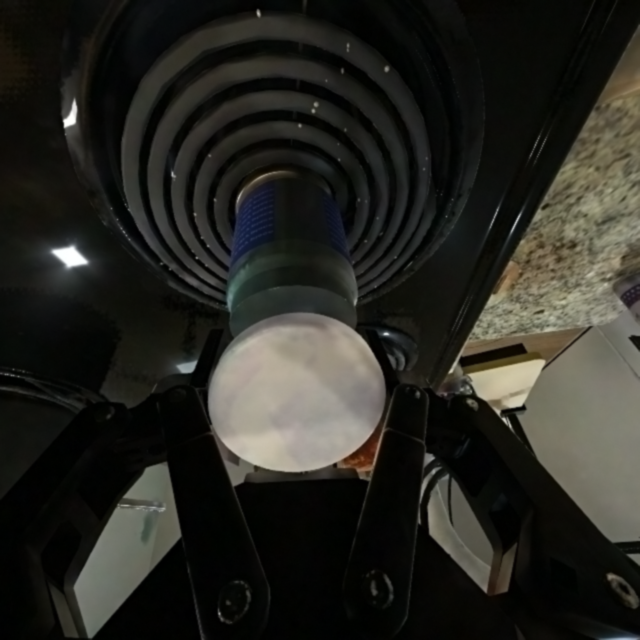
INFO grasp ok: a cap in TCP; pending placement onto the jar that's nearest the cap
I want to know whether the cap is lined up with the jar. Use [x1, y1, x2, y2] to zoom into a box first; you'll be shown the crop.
[170, 250, 420, 500]
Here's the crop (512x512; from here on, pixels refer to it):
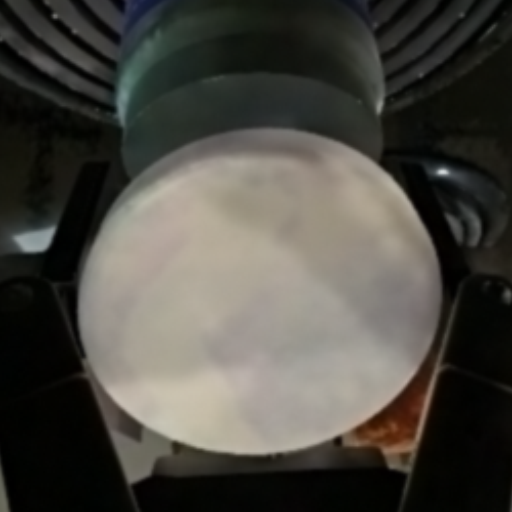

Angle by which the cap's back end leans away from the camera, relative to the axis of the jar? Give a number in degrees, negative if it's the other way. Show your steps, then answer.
If it were straight, the cap would be seen about 67° from end-on
It's seen about 34° from end-on
Its back end leans 67 - 34 = 33° nearer to the camera, so its leading end points further from the camera
Answer: -33

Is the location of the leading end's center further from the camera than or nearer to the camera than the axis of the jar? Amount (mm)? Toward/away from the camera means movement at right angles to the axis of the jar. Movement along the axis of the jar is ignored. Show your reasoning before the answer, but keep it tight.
Leading end at (262, 284), jar at (254, 161)
Gap along the axis ≈ 29.8 mm
Pushed straight on, it lands at (257, 160)
Its miss has a component of 0.5 px nearer to the camera
Scale that way ≈ 2.5 px/mm
Offset = 0.5 / 2.5 = 0.2 mm
Answer: 0.2 mm nearer

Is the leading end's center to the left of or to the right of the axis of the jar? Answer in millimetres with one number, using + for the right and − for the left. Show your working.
Leading end at (262, 284), jar at (254, 161)
Gap along the axis ≈ 29.8 mm
Pushed straight on, it lands at (257, 160)
Its miss has a component of 2.4 px to the right
Scale that way ≈ 4.42 px/mm
Offset = 2.4 / 4.42 = 0.5 mm
Answer: 0.5

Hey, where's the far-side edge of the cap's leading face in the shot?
(266, 415)

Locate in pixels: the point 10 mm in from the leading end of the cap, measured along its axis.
(263, 316)

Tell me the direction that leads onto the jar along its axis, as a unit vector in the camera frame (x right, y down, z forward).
[-0.08, -0.80, 0.59]

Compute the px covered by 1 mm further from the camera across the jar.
2.5

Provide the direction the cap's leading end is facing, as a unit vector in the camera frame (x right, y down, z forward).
[-0.08, -0.35, 0.93]

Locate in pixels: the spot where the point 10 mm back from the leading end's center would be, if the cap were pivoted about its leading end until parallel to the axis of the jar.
(264, 335)
